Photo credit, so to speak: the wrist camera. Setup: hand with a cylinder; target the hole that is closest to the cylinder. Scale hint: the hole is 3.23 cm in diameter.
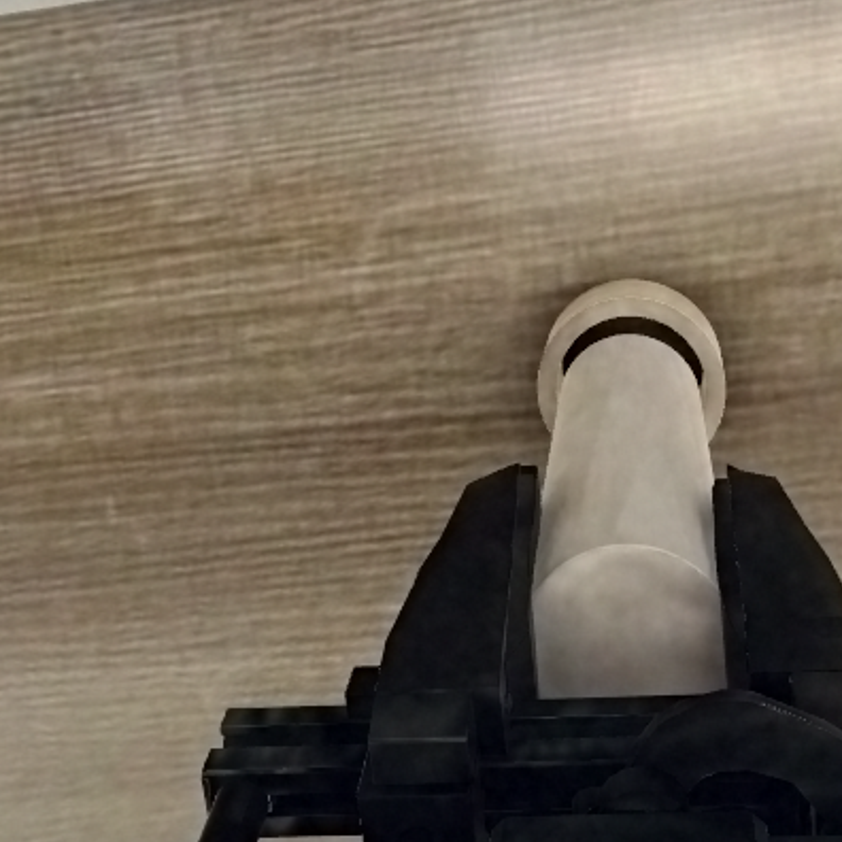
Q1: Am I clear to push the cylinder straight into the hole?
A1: Yes. It's lined up and straight, so slide it straight in.
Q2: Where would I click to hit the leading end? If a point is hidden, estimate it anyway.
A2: [629, 402]
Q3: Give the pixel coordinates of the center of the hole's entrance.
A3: [631, 389]
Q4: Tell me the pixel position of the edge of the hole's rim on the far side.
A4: [626, 462]
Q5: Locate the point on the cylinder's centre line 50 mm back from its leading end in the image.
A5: [629, 509]
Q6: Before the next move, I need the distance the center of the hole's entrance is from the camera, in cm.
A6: 26.2 cm
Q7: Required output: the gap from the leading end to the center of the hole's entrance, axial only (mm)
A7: 8 mm
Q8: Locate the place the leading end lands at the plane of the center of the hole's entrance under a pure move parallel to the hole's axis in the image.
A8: [630, 389]
